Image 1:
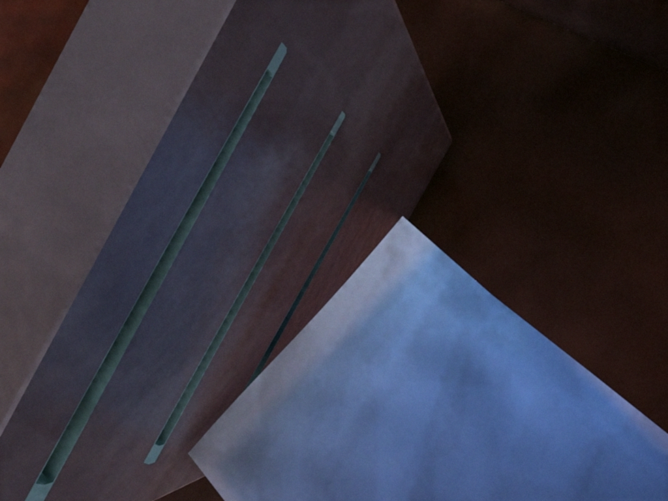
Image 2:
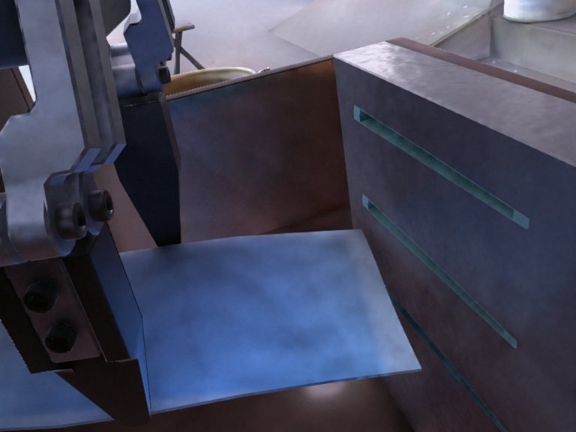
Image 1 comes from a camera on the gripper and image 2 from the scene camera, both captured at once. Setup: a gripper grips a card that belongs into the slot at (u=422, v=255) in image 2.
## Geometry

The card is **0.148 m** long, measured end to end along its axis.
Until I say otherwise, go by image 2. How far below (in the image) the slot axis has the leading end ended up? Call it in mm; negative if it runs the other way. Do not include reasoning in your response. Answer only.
5.3

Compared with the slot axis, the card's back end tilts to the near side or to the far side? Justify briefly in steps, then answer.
If it were straight, the card would be seen about 71° from end-on
It's seen about 78° from end-on
Its back end leans 78 - 71 = 7° to the far side, so its leading end points to the near side
Final answer: far side

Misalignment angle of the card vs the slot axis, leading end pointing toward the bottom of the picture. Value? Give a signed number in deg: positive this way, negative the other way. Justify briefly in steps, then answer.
Leading end at (387,286)
50 mm back along its center line: (232,303)
If it were straight, that would be at (239,340)
The difference has a component of 37.2 px toward the top of the picture
At about 3.27 px/mm, that's 37.2 / 3.27 = 11.4 mm
Its back end leans asin(11.4 / 50) = 13° that way, so its leading end points toward the bottom of the picture
Final answer: 13

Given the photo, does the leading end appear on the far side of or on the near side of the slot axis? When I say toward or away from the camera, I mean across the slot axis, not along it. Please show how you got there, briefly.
Image 2: leading end at (387,286), slot at (422,255)
Image 1: leading end at (290,336), slot at (244,291)
Let g be the gap along the axis, d the offset away from image 2's camera, and s the offset downward in image 2
s ≈ 5.3 mm
In image 2 it looks 13.5 mm out along the axis: 0.91 g + 0.41 d - 0.01 s = 13.5
In image 1 it looks 2.9 mm across the axis (down is positive): 0.61 d - 0.79 s = 2.9
Solving: g = 9.7 mm, d = 11.6 mm
Final answer: far side
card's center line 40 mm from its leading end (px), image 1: (420,483)
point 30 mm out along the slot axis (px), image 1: (369,369)
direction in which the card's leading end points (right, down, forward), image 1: [-0.65, -0.67, 0.35]
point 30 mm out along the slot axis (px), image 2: (331,288)
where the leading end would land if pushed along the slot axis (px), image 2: (414,276)
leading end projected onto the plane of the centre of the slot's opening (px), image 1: (255,313)

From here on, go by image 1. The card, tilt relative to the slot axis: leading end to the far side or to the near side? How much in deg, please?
far side, 2°
